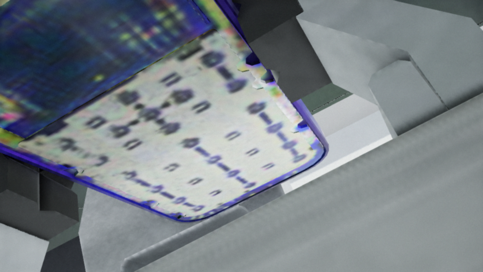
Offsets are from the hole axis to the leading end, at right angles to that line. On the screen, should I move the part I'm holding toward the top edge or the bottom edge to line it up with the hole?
bottom
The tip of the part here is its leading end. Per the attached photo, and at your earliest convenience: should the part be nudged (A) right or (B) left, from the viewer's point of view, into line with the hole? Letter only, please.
B
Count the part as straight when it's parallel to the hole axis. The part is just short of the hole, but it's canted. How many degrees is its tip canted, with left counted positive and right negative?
-5°
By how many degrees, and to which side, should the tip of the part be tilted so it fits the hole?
5° to the left
